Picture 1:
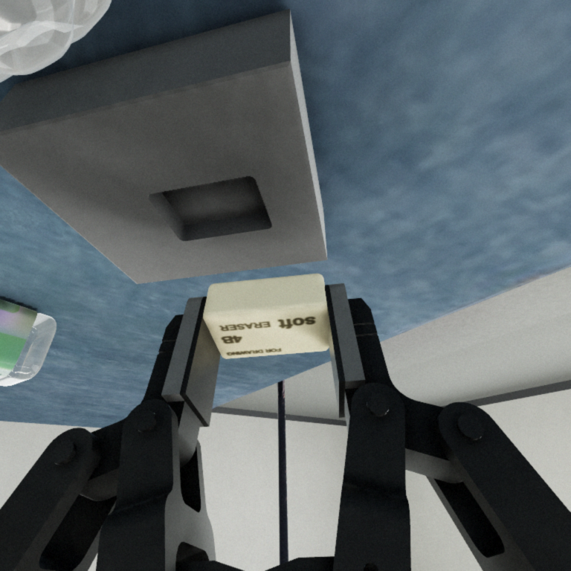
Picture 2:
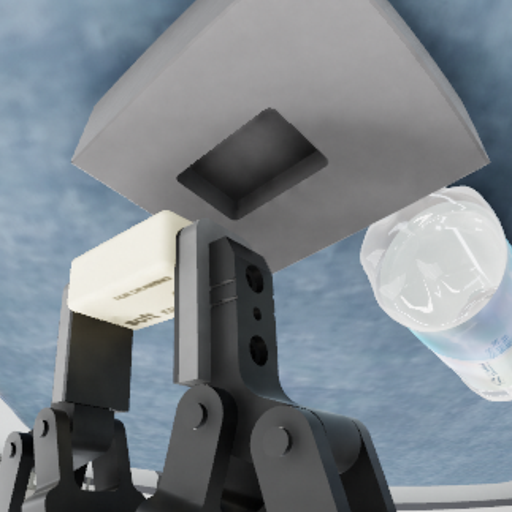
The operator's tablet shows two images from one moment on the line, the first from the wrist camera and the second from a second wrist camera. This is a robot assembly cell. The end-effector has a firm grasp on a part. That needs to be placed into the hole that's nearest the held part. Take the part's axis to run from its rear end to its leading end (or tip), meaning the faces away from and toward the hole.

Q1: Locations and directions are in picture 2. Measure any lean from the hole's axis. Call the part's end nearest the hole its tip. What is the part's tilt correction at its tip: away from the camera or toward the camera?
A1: The tip needs 10.6° away from the camera.

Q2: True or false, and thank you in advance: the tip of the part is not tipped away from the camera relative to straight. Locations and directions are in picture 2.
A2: True

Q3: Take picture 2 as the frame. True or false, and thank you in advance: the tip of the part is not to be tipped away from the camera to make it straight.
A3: False

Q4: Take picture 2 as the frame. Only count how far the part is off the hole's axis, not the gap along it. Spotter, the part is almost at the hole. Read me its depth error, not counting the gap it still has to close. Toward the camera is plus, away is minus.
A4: -5.1 mm

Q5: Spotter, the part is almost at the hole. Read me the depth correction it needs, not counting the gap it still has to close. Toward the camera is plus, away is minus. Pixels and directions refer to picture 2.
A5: +5.1 mm

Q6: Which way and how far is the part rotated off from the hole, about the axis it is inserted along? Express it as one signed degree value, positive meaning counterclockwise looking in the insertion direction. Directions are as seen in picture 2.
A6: -5.4°

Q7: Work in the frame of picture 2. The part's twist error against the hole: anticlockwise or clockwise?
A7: The twist error is clockwise.

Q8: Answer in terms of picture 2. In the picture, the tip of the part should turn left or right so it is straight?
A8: right

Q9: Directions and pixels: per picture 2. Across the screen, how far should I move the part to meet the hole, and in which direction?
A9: 25.6 mm to the right

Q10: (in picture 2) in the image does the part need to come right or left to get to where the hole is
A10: right
